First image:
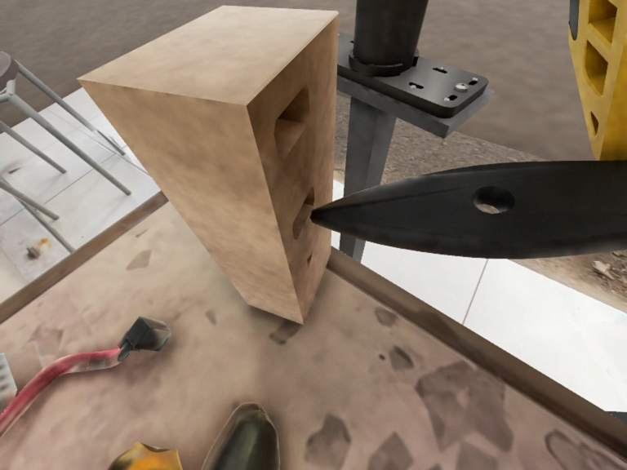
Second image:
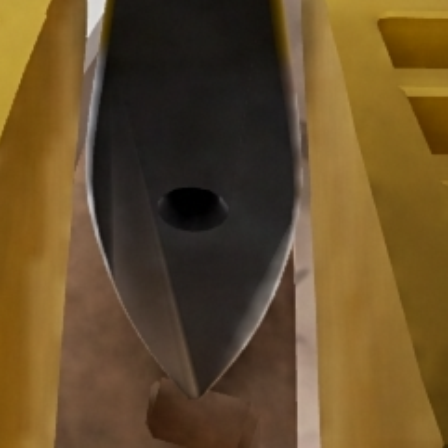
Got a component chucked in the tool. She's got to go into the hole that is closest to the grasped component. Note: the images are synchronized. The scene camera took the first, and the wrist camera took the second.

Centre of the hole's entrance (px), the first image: [304, 213]
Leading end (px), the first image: [311, 216]
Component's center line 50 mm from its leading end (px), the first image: [478, 209]
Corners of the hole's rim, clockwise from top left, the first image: [313, 183], [314, 202], [294, 243], [291, 226]
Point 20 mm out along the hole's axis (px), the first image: [364, 228]
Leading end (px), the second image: [194, 384]
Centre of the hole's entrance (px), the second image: [203, 419]
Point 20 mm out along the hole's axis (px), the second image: [231, 327]
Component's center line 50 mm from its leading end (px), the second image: [194, 193]
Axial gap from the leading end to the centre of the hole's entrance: 1.5 mm
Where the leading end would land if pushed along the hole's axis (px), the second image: [192, 390]
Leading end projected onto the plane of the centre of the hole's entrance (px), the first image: [307, 215]
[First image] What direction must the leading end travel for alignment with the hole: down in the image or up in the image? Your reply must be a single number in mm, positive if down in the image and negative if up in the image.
-0.5
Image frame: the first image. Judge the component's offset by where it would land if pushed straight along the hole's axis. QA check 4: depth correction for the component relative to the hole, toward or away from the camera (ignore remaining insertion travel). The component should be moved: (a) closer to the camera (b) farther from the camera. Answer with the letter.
a
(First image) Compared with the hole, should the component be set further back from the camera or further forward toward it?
Further forward
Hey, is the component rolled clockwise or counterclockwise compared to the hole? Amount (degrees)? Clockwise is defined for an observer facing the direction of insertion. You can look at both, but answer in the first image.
Counterclockwise, 4°
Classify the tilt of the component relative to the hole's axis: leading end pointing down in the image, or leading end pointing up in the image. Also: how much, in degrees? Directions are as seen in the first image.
Down, 16°
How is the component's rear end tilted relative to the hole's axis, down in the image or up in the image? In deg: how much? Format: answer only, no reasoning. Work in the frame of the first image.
Up, 16°
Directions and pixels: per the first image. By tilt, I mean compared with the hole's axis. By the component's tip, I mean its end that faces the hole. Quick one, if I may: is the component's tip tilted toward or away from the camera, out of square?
Away
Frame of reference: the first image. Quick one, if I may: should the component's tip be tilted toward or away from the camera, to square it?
Toward
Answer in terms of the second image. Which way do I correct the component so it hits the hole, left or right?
right
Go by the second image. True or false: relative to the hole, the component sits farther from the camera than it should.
True
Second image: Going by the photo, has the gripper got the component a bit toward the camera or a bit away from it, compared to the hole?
A bit away from the camera, 3.4 mm.
